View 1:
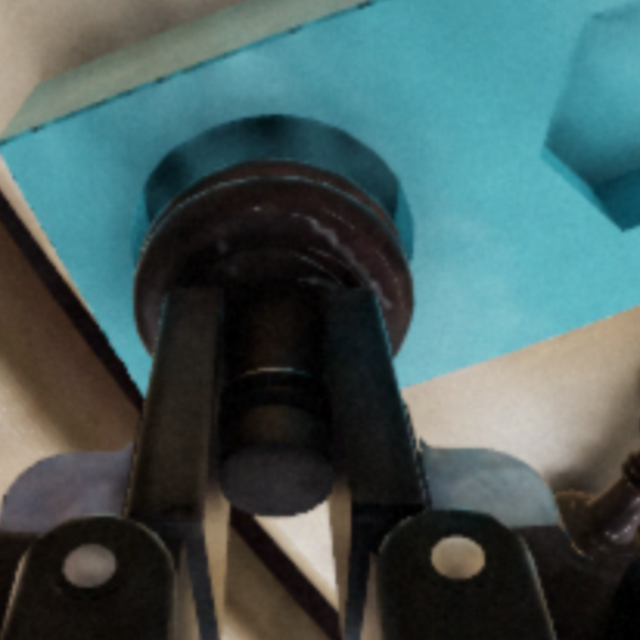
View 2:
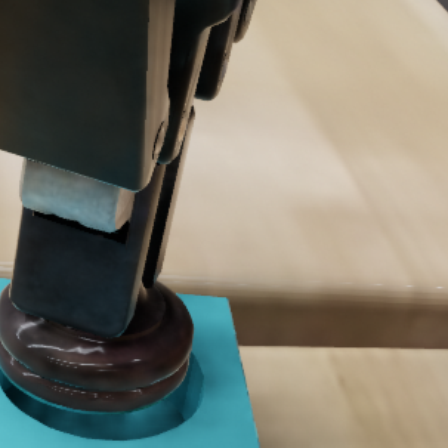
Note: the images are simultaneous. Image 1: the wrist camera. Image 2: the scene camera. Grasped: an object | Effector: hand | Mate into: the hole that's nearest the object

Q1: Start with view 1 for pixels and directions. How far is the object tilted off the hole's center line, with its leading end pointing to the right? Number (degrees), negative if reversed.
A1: 0.2
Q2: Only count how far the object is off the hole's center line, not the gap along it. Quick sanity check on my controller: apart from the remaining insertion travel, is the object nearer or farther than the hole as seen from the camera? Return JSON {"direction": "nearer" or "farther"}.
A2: {"direction": "farther"}
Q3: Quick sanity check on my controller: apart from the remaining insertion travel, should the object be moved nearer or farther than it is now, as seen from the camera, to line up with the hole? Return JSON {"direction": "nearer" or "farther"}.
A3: {"direction": "nearer"}
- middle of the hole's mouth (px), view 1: [272, 248]
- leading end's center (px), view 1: [272, 273]
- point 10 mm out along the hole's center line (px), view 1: [273, 289]
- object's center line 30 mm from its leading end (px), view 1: [275, 426]
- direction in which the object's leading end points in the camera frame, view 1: [0.00, -0.43, 0.90]
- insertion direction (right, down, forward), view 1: [-0.01, -0.43, 0.90]
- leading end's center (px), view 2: [90, 356]
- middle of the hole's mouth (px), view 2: [100, 370]
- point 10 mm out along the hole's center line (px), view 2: [108, 327]
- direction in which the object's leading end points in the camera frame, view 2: [-0.19, 0.88, 0.43]
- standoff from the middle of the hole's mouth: 0.24 cm
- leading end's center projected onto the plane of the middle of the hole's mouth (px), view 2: [88, 367]
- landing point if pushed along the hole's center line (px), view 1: [272, 263]
